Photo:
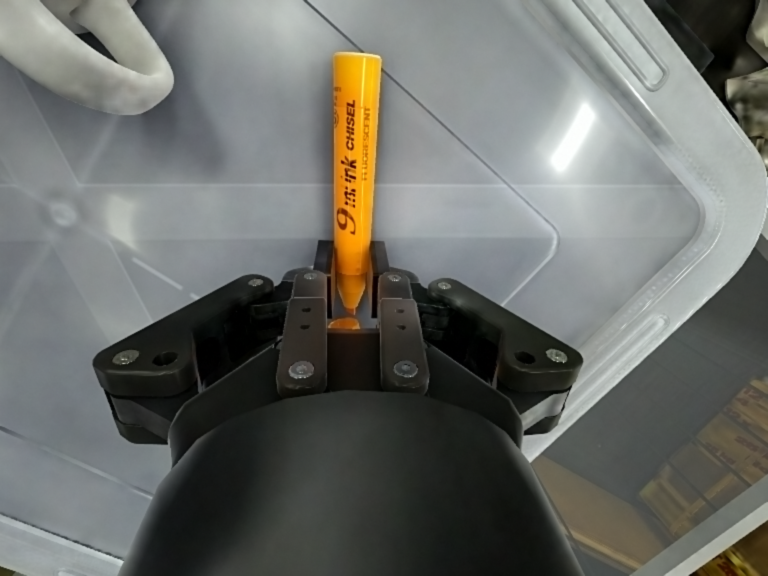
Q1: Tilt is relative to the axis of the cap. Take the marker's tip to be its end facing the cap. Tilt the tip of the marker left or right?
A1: Right

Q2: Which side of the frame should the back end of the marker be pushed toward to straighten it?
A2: Left

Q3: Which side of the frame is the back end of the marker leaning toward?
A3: Right

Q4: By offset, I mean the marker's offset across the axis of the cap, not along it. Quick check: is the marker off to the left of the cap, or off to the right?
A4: It's off to the right.

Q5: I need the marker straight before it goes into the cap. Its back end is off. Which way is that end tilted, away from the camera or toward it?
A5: Toward the camera.

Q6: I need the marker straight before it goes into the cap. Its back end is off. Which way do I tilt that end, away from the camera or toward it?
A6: Away from the camera.

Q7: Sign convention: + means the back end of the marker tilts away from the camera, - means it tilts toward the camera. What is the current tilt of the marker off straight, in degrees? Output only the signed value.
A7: -6
